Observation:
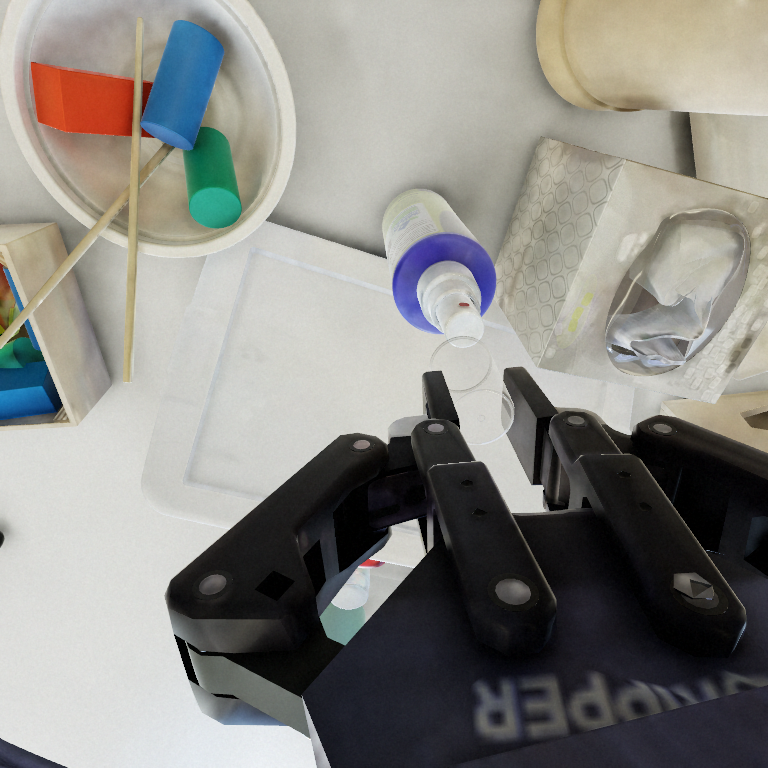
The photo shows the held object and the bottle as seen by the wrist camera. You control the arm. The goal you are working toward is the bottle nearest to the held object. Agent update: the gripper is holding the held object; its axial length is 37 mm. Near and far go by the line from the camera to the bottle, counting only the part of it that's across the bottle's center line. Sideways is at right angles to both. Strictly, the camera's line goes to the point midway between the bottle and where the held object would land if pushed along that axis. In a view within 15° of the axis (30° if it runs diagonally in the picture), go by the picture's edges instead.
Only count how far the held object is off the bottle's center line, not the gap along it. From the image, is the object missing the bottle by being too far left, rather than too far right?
Yes
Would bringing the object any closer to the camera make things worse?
No
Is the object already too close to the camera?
No
